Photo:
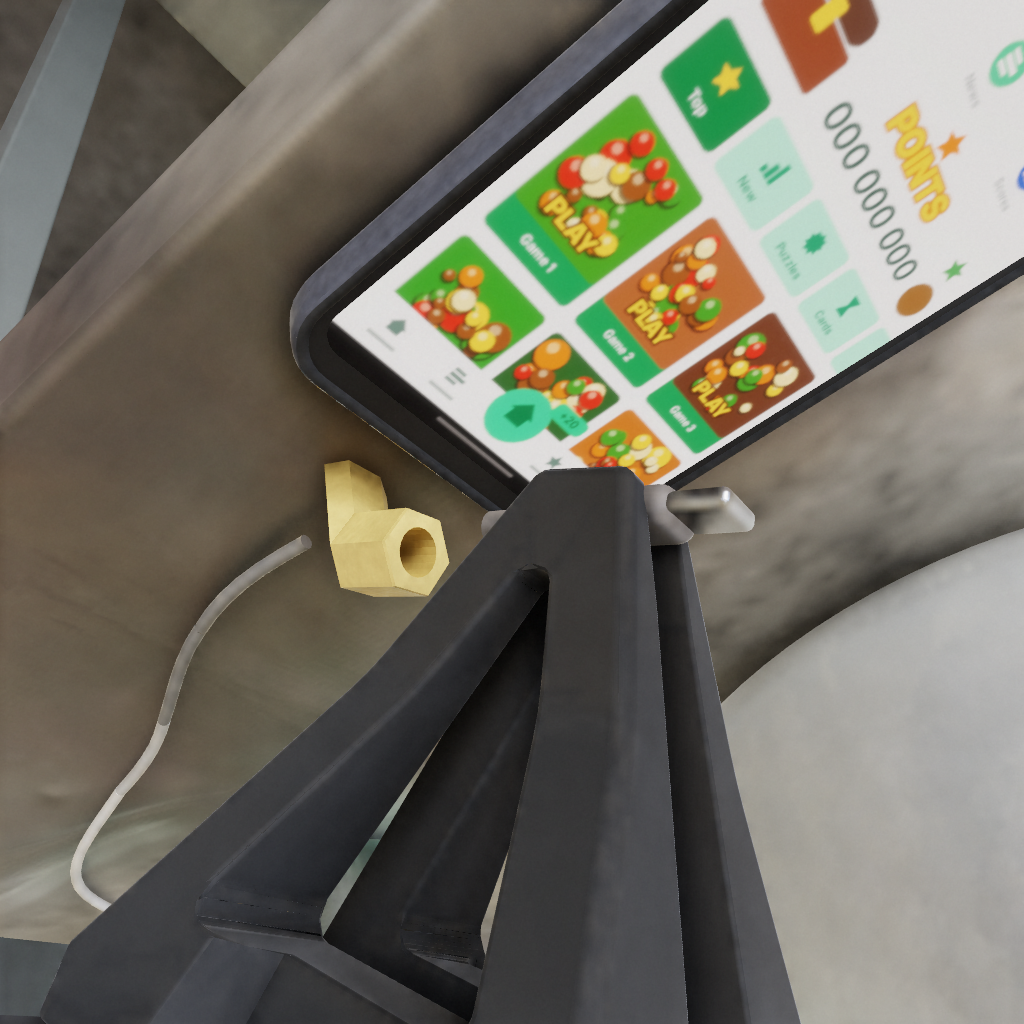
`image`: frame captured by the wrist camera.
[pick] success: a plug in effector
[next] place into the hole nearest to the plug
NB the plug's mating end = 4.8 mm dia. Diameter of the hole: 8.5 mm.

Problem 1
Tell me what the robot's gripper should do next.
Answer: Shift the plug 3 mm toward the bottom of the picture and 10 mm away from the viewer. Then push it straight in.
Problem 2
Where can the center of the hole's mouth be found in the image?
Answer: [418, 552]
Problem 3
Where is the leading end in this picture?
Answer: [492, 528]
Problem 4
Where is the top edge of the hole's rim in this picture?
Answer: [416, 526]
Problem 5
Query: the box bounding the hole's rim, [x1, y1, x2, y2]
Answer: [399, 527, 436, 577]
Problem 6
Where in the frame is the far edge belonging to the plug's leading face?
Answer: [503, 527]
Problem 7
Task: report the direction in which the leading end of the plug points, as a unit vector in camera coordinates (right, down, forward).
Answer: [-0.77, 0.07, 0.63]
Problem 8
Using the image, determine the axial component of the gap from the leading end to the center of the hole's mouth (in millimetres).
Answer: 26 mm
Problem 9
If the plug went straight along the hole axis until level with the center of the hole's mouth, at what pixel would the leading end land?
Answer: [370, 537]
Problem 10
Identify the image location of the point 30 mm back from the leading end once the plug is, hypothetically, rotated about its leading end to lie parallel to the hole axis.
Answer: [685, 514]
